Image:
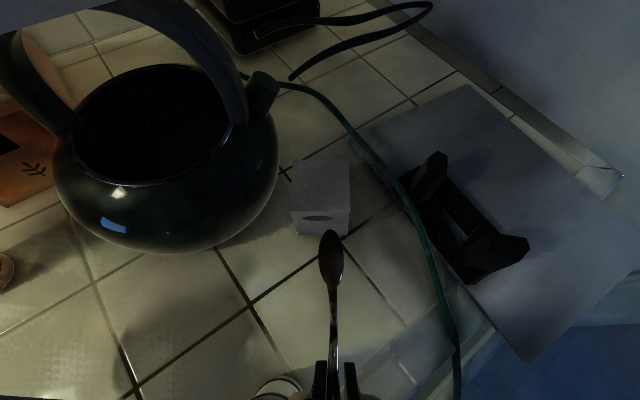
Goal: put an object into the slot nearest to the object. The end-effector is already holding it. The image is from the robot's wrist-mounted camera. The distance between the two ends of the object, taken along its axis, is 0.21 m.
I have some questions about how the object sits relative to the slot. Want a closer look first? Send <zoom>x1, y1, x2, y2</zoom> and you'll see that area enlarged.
<zoom>270, 180, 390, 300</zoom>
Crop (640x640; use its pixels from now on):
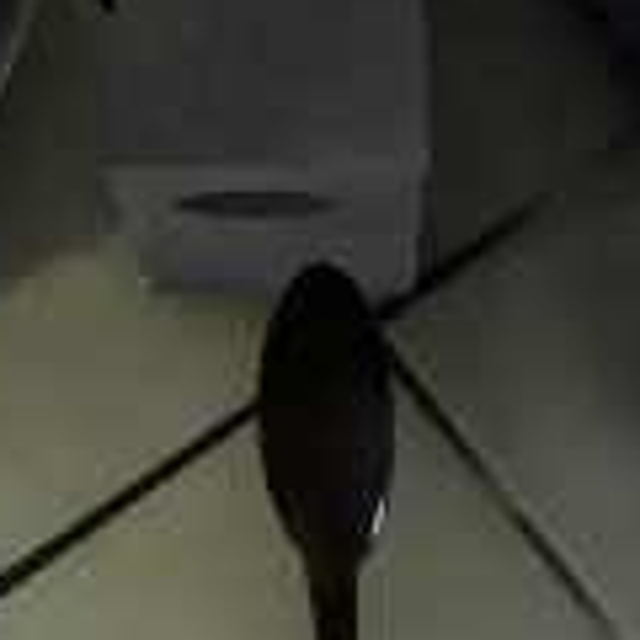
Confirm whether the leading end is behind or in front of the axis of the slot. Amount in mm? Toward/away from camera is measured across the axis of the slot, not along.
Hard to tell from this view: probably between 1.0 mm in front and 10.0 mm behind. A closer look or another angle would help.
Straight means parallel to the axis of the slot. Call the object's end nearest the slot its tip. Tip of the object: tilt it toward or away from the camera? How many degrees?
Toward, 18°
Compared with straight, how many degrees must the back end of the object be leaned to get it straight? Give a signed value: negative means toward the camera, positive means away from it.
+18°
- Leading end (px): [321, 262]
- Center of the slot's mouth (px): [253, 204]
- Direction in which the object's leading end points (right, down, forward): [0.00, -0.71, 0.70]
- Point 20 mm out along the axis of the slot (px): [252, 312]
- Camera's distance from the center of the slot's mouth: 26.2 cm
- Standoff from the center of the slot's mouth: 9.5 mm
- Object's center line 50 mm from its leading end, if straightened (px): [323, 554]
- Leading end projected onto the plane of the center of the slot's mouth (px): [321, 212]
